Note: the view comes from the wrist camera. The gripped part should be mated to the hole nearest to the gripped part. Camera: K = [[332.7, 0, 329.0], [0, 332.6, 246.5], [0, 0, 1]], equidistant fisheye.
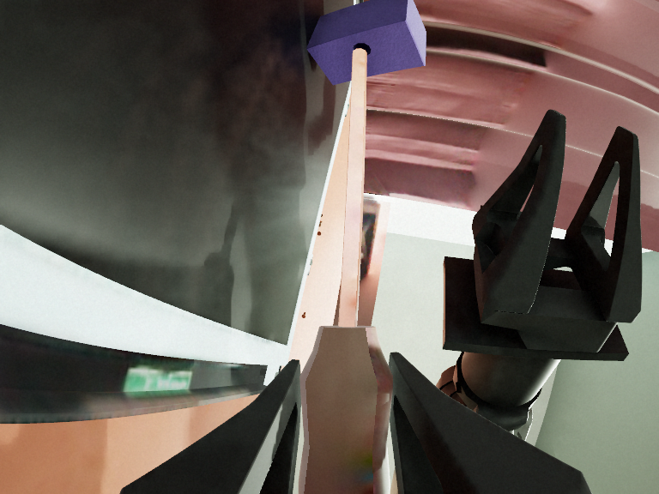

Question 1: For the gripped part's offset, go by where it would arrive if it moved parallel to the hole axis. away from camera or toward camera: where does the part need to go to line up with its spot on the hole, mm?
away from camera, 3.5 mm
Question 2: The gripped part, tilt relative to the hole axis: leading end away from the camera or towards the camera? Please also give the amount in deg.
Towards, 7 deg
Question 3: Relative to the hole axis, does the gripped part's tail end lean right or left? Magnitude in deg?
Right, 10 deg
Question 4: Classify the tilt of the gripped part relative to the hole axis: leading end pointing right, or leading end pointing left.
Left
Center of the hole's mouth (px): (361, 49)
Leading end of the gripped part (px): (359, 52)
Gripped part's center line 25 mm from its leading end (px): (360, 99)
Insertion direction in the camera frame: [0.20, -0.93, 0.31]
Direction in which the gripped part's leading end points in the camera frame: [0.04, -0.98, 0.18]
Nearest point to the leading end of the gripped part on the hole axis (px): (359, 59)
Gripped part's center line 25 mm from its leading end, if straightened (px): (349, 92)
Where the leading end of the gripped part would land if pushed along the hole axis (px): (361, 43)
